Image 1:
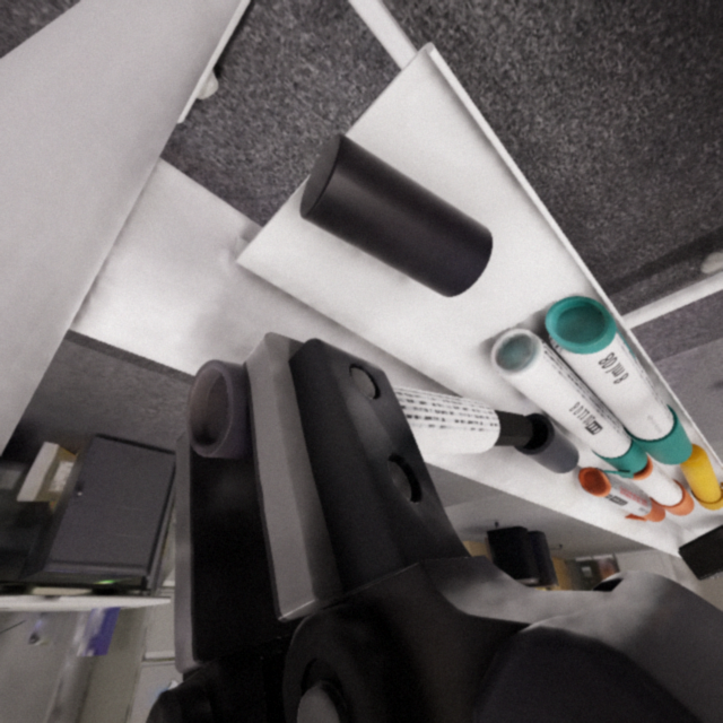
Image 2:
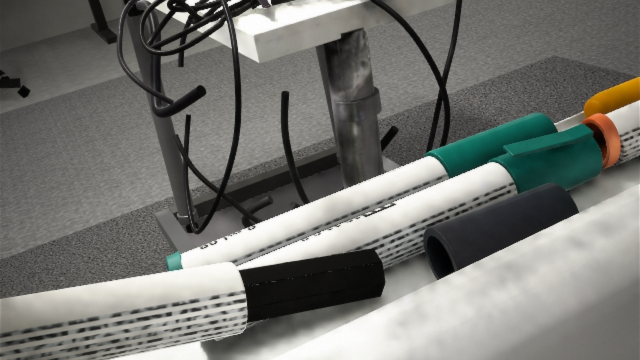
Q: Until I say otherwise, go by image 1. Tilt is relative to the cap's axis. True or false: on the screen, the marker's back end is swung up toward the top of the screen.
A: False
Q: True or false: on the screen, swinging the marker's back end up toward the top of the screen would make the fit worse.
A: False
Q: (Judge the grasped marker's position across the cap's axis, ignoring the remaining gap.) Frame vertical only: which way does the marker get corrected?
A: Toward the top
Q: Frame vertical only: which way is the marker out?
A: Toward the bottom
